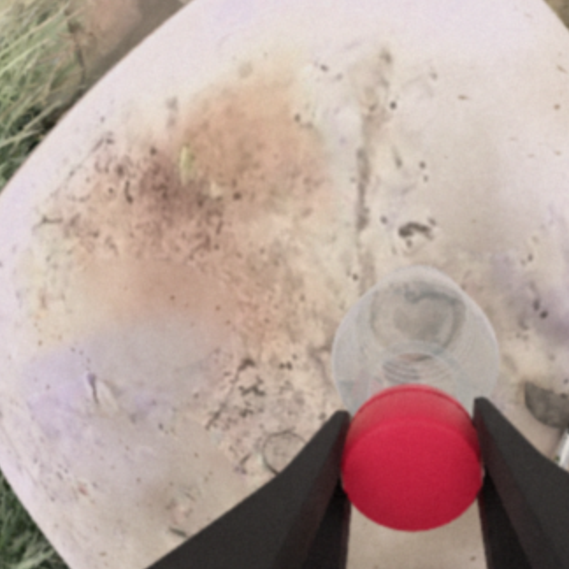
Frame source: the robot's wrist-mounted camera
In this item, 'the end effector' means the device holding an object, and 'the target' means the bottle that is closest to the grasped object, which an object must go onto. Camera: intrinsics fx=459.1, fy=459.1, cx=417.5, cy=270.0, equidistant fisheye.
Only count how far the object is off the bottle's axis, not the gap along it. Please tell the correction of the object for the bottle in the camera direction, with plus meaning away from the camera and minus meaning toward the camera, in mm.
-5 mm
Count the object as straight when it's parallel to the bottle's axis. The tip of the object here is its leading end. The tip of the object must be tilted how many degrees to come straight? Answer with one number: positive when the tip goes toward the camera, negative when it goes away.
-5°
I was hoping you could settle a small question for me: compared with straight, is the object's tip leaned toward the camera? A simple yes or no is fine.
Yes
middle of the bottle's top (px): (412, 417)
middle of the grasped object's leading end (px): (412, 441)
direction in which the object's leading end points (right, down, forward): [-0.01, -0.13, 0.99]
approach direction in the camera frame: [0.00, -0.05, 1.00]
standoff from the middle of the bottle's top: 3 mm
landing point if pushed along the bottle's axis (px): (412, 436)
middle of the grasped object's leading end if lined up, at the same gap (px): (412, 422)
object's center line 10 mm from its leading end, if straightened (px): (411, 459)
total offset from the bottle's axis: 5 mm
